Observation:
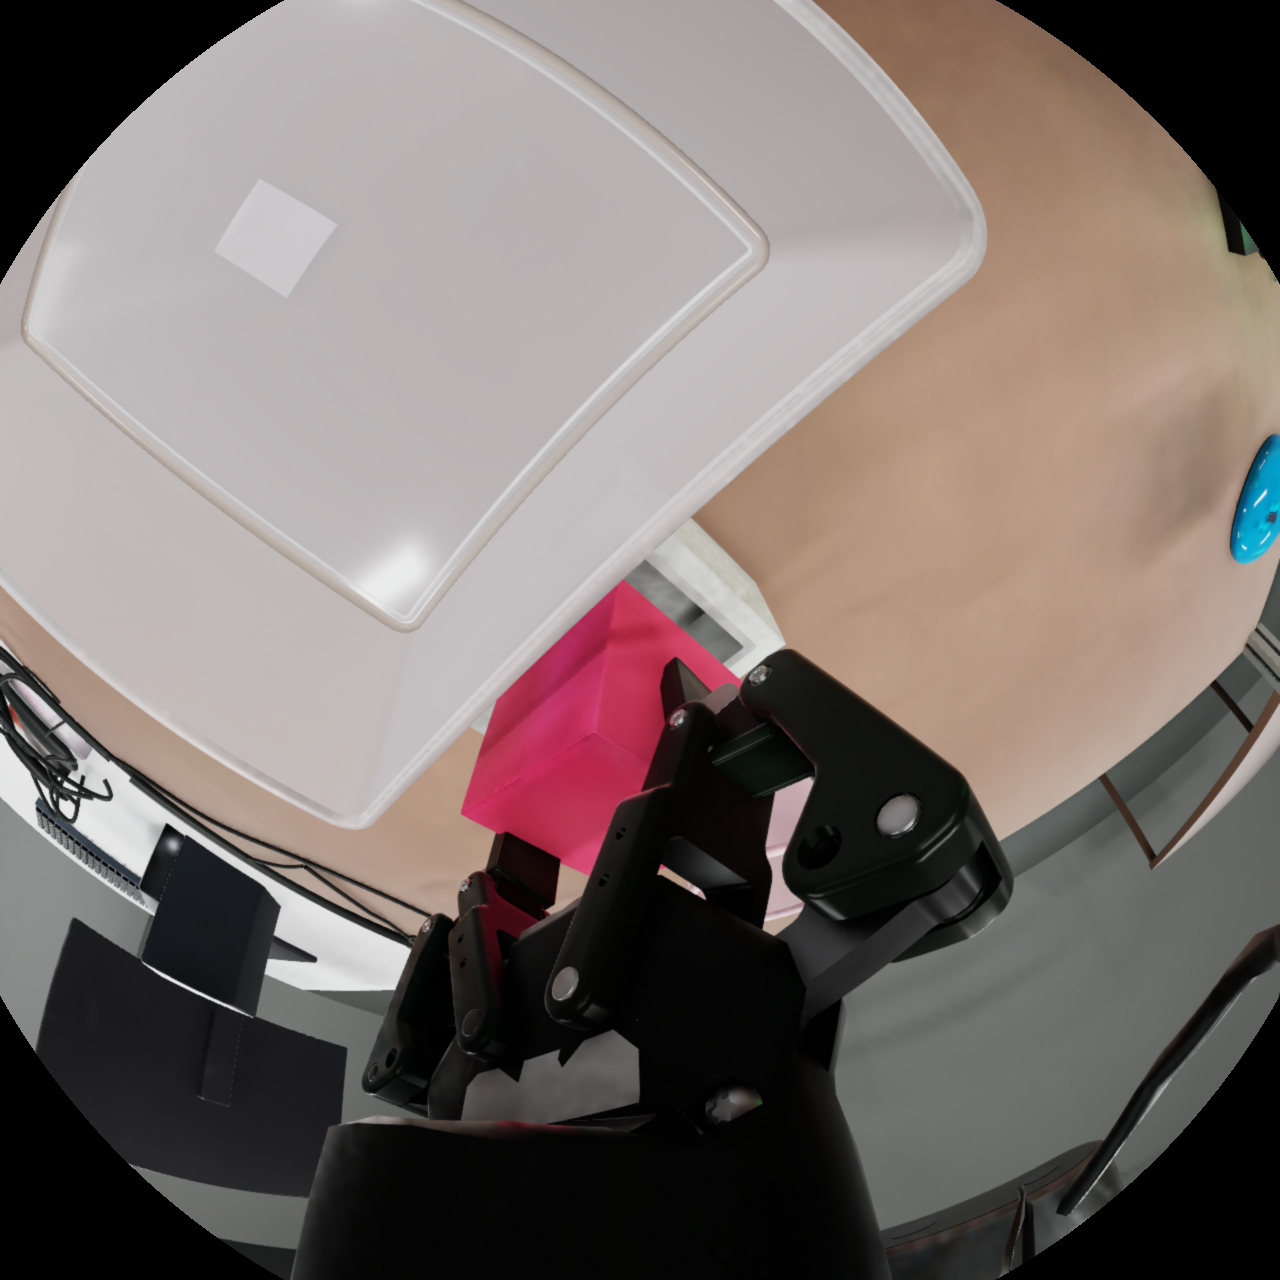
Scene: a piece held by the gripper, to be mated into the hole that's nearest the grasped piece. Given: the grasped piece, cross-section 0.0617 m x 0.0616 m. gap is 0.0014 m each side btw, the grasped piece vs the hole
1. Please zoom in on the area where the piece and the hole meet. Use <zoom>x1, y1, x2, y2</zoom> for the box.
<zoom>370, 390, 850, 870</zoom>
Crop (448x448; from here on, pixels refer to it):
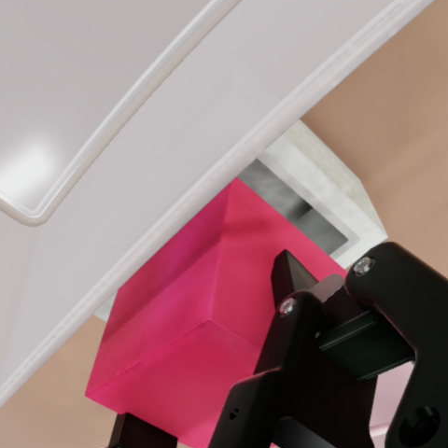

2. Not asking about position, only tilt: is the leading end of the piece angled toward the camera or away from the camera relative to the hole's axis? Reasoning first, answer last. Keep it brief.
If it were straight, the piece would be seen about 42° from end-on
It's seen about 44° from end-on
Its back end leans 44 - 42 = 2° away from the camera, so its leading end points toward the camera
=> Toward

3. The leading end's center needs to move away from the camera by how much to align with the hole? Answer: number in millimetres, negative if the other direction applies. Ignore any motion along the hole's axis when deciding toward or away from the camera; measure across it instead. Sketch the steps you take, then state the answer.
Leading end at (235, 267), hole at (236, 245)
Gap along the axis ≈ 6.8 mm
Pushed straight in, it lands at (234, 255)
Its miss has a component of 10.2 px away from the camera
Scale that way ≈ 1.94 px/mm
Offset = 10.2 / 1.94 = 5.3 mm
=> -5.3

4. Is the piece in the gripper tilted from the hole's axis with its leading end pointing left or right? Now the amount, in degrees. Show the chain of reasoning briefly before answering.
Leading end at (235, 267)
50 mm back along its center line: (222, 376)
If it were straight, that would be at (244, 373)
The difference has a component of 22.5 px left
At about 3.19 px/mm, that's 22.5 / 3.19 = 7.1 mm
Its back end leans asin(7.1 / 50) = 8° that way, so its leading end points right
=> Right, 8 degrees

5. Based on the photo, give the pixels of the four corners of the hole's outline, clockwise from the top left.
(120, 249), (235, 139), (349, 240), (237, 322)

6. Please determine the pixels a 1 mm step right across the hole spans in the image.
2.6
